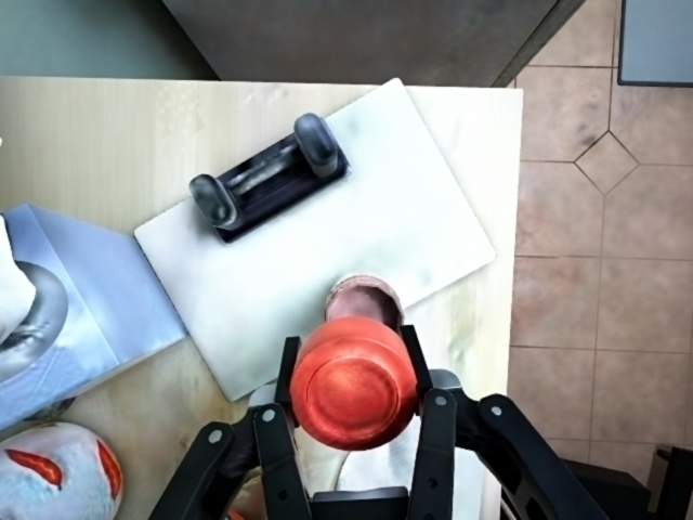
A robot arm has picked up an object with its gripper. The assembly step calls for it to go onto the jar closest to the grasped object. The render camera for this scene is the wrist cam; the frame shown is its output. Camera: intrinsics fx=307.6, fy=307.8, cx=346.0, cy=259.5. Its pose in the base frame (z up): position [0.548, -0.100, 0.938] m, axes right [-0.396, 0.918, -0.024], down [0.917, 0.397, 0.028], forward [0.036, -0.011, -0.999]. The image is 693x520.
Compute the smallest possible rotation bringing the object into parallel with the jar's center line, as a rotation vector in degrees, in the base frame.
[4, -9, 0]

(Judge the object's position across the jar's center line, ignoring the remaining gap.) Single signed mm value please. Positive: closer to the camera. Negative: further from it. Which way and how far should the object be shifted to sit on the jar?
13

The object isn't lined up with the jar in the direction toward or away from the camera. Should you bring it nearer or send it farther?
Nearer

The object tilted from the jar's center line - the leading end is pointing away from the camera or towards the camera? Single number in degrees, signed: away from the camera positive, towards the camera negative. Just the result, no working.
-10

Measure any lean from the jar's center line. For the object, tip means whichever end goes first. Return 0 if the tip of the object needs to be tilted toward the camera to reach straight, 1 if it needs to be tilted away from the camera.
1

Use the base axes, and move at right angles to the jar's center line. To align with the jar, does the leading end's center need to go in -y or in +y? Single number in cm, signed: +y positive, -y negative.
0.1

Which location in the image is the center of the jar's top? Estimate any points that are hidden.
[364, 322]

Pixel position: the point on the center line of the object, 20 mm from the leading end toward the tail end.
[353, 397]

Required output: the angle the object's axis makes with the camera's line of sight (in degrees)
31°

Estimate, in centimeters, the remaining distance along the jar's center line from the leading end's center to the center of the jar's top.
Hard to tell when looking along the axis: about 2.6 to 4.6 cm. A side view would help.

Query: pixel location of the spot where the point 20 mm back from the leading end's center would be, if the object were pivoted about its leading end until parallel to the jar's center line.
[353, 389]

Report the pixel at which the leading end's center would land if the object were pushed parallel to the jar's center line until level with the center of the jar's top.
[353, 345]
